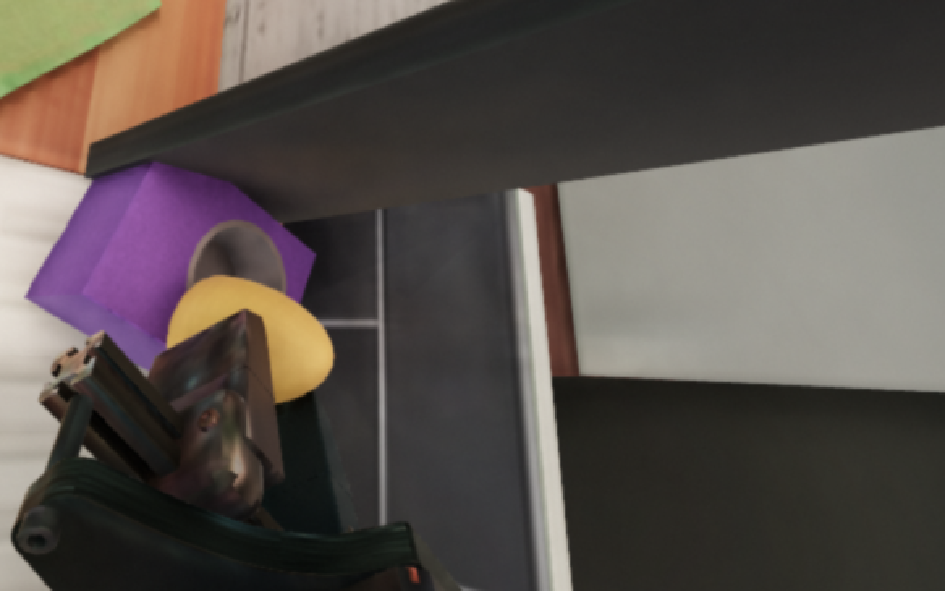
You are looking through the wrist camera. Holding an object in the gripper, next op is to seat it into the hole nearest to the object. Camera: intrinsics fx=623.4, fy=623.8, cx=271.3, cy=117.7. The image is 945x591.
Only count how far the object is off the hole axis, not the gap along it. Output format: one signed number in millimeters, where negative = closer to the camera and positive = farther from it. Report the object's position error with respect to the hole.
-11.8

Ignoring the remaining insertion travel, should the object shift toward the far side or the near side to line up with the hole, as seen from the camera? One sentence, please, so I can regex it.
It should shift toward the far side.

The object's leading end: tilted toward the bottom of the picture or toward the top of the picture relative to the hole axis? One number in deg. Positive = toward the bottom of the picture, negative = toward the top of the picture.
-6

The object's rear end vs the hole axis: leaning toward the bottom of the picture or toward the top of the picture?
down

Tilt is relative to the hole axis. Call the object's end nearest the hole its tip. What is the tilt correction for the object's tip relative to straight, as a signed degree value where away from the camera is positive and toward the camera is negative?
-2°
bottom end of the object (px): [215, 335]
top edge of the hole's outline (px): [240, 226]
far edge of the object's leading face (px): [260, 333]
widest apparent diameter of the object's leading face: 125 px
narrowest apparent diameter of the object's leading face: 93 px
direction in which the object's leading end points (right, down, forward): [-0.66, 0.13, 0.74]
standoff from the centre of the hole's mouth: 3.4 mm
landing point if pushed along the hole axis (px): [208, 335]
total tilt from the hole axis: 6°
